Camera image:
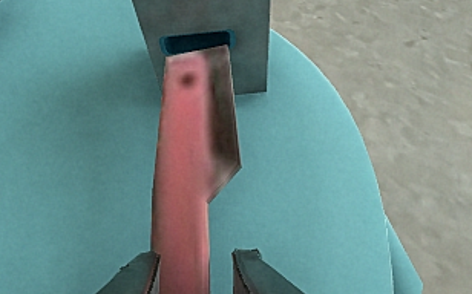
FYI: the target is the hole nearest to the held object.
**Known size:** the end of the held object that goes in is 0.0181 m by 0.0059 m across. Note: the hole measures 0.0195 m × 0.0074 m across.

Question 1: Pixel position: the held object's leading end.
(197, 52)
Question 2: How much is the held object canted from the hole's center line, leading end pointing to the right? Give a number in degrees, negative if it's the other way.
0
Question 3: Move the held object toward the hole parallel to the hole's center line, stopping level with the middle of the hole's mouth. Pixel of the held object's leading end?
(196, 38)
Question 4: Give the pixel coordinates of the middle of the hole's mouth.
(197, 42)
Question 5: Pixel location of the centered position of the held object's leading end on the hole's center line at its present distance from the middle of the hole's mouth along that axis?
(198, 56)
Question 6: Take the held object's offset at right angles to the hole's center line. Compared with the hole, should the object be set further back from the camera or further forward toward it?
Further back
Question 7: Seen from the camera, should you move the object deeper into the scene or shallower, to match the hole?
Deeper
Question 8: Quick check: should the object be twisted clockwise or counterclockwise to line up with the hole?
clockwise
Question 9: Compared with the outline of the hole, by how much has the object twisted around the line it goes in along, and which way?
Anticlockwise, 6°.
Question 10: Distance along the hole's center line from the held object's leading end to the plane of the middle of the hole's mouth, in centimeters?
0.53 cm
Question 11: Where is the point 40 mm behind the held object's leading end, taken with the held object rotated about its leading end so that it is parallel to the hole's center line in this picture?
(204, 213)
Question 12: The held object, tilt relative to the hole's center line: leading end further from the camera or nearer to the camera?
nearer
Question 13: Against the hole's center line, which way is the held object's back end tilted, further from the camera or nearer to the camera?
further
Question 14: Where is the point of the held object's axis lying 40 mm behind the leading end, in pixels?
(202, 220)
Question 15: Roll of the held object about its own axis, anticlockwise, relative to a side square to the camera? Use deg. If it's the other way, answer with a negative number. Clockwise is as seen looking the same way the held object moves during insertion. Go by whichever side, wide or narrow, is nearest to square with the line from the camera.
11
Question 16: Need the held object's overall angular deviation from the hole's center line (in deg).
7°
